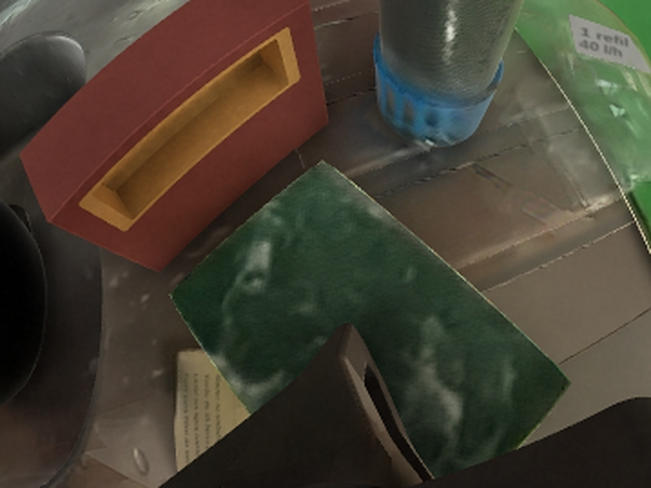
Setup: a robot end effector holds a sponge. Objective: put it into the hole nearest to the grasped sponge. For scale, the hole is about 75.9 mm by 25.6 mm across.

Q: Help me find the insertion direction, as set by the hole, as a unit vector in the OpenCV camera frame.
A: [-0.69, -0.71, 0.15]

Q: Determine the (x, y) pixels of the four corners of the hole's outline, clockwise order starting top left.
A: [91, 194], [276, 37], [289, 84], [132, 220]

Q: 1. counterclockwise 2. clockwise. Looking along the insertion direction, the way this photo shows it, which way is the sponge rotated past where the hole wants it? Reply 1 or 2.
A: 2

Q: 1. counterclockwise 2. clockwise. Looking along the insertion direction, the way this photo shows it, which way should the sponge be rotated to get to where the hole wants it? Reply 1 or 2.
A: 1

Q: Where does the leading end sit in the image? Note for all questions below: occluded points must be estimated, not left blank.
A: [254, 237]

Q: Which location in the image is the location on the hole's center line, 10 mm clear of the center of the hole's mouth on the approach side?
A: [211, 147]

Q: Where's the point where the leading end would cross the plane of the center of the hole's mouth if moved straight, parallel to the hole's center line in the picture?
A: [211, 188]

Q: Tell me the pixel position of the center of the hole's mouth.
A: [196, 130]

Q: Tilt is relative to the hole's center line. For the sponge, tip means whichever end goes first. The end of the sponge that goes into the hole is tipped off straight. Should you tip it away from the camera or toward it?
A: toward

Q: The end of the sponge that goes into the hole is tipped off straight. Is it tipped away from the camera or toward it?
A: away

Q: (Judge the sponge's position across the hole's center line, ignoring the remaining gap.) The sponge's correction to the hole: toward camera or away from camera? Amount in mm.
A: Toward camera, 34 mm.

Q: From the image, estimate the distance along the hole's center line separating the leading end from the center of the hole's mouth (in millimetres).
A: 29 mm

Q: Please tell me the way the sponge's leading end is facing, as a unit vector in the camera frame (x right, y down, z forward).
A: [-0.67, -0.65, 0.36]
